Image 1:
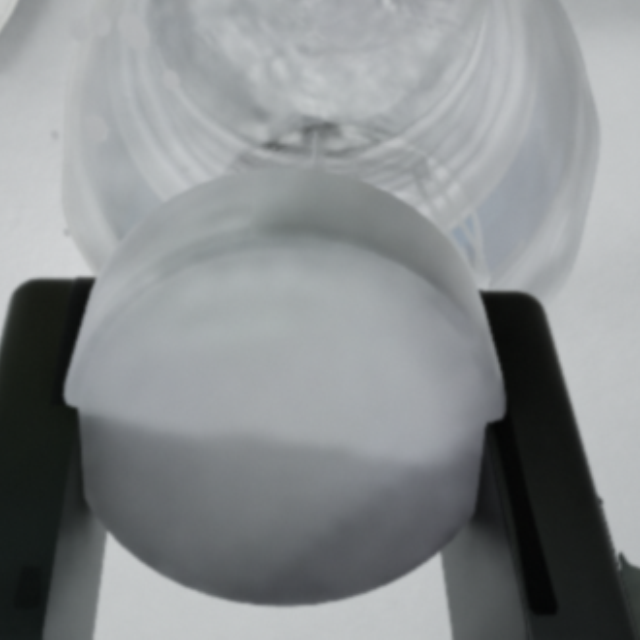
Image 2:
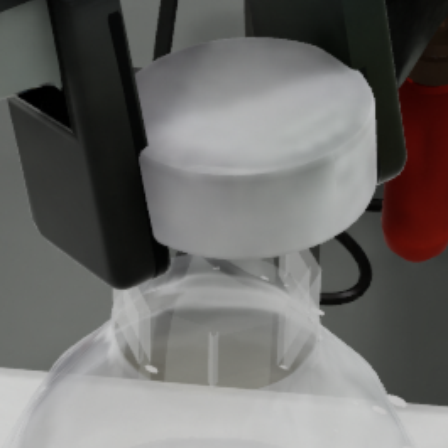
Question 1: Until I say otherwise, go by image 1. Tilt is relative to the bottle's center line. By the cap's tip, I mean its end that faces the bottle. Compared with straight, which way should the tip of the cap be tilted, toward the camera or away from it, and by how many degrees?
Away from the camera, 7°
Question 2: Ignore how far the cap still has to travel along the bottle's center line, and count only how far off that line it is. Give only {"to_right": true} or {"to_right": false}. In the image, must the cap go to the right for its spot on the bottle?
{"to_right": true}
